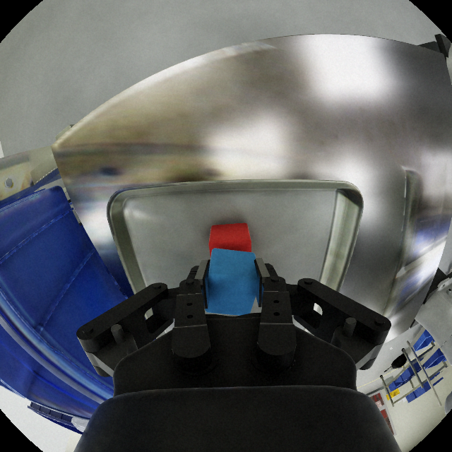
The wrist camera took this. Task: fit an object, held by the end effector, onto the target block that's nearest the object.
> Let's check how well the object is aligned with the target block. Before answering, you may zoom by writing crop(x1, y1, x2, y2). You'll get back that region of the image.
crop(170, 220, 280, 330)
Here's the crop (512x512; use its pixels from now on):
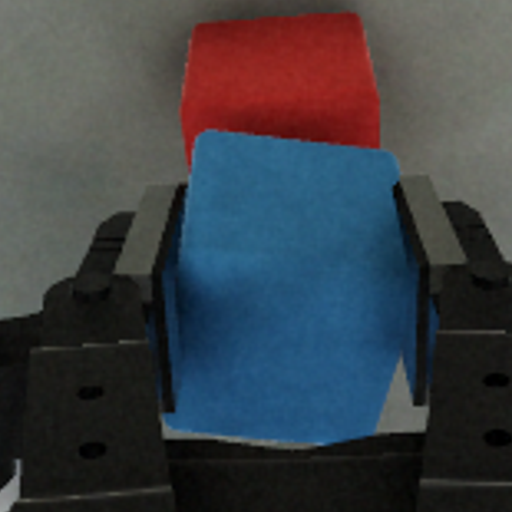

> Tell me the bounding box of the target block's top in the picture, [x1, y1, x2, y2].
[179, 95, 381, 277]

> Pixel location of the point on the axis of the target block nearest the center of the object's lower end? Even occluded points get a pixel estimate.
[287, 226]

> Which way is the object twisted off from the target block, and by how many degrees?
Clockwise, 12.4°

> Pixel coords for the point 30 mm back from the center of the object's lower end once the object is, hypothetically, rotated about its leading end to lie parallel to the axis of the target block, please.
[286, 344]

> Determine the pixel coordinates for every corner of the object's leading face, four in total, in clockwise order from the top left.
[198, 123], [397, 147], [355, 312], [178, 293]

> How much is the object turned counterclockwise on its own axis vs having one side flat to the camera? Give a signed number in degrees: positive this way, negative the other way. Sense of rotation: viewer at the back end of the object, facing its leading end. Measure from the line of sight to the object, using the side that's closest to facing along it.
-9.3

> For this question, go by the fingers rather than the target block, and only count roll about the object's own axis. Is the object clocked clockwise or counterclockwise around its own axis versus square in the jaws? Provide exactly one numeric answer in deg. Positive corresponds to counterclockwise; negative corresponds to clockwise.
-10.1

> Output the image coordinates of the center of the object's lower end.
[282, 225]

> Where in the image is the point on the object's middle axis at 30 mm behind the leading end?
[284, 341]

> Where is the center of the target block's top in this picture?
[286, 192]

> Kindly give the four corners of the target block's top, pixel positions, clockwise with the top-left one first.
[179, 109], [378, 95], [381, 265], [204, 277]

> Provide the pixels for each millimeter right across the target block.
5.4

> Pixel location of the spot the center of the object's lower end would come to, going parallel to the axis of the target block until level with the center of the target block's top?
[281, 192]

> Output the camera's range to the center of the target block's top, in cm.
17.5 cm

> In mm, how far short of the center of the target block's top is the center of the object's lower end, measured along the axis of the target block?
10.1 mm
